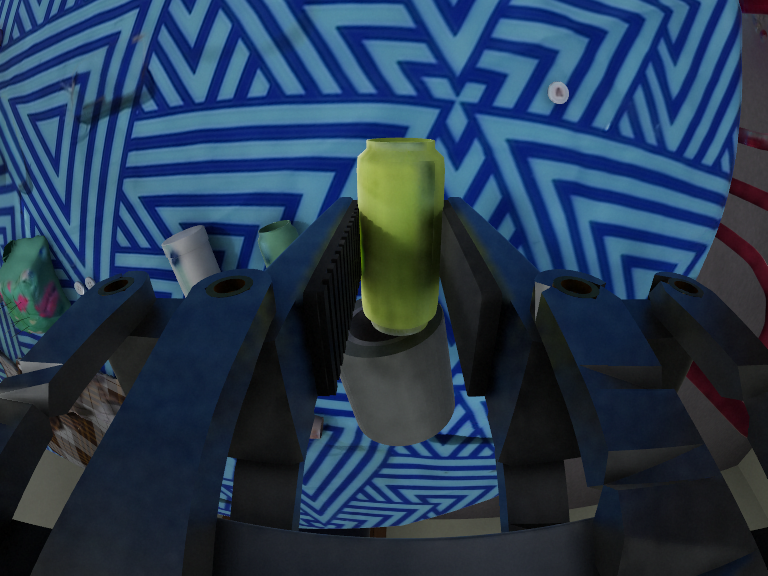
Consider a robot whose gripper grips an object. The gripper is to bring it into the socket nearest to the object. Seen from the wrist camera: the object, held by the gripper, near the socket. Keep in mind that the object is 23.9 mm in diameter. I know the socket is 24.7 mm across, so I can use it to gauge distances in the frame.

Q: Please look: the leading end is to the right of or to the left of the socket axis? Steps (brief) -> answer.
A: Leading end at (399,319), socket at (383,319)
Gap along the axis ≈ 2.7 mm
Pushed straight in, it lands at (401,326)
Its miss has a component of 15.6 px to the right
Scale that way ≈ 2.99 px/mm
Offset = 15.6 / 2.99 = 5.2 mm
Final answer: right
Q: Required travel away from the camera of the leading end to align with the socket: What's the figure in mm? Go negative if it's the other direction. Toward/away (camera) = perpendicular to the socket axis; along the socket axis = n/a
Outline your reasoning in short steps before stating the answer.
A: Leading end at (399,319), socket at (383,319)
Gap along the axis ≈ 2.7 mm
Pushed straight in, it lands at (401,326)
Its miss has a component of 10.4 px nearer to the camera
Scale that way ≈ 1.61 px/mm
Offset = 10.4 / 1.61 = 6.5 mm
Final answer: +6.5
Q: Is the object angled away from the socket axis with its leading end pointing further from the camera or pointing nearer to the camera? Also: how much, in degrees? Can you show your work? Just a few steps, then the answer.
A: If it were straight, the object would be seen about 58° from end-on
It's seen about 57° from end-on
Its tail end leans 58 - 57 = 1° nearer to the camera, so its leading end points further from the camera
Final answer: 1 degree further
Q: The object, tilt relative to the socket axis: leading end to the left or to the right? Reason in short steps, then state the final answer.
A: Leading end at (399,319)
50 mm back along its center line: (400,161)
If it were straight, that would be at (365,165)
The difference has a component of 34.9 px to the right
At about 3.69 px/mm, that's 34.9 / 3.69 = 9.5 mm
Its tail end leans asin(9.5 / 50) = 11° that way, so its leading end points to the left
Final answer: left
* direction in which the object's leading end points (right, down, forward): [0.01, 0.89, 0.47]
